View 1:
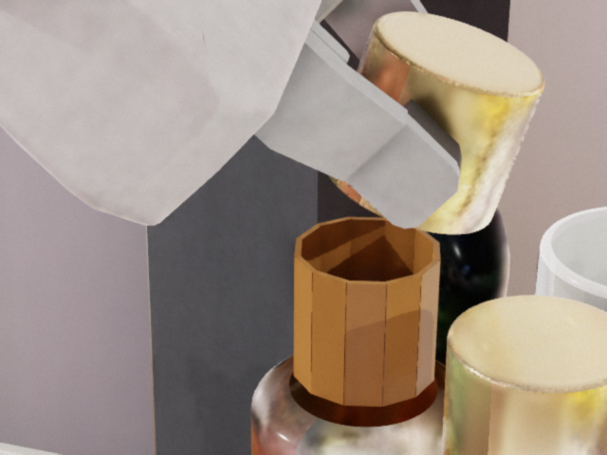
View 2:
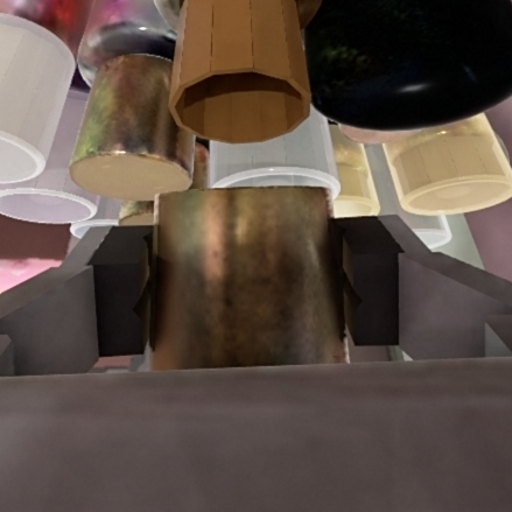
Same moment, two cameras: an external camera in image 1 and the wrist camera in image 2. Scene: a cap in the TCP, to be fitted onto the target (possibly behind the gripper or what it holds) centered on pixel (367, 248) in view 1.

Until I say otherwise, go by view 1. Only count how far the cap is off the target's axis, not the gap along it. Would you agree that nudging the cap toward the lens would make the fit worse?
Yes

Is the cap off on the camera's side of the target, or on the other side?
the camera's side

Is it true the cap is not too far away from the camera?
Yes

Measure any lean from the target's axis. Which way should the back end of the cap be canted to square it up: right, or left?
It should be canted left.

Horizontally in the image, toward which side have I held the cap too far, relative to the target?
The right.

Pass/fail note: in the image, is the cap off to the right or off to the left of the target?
Off to the right

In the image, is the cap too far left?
No
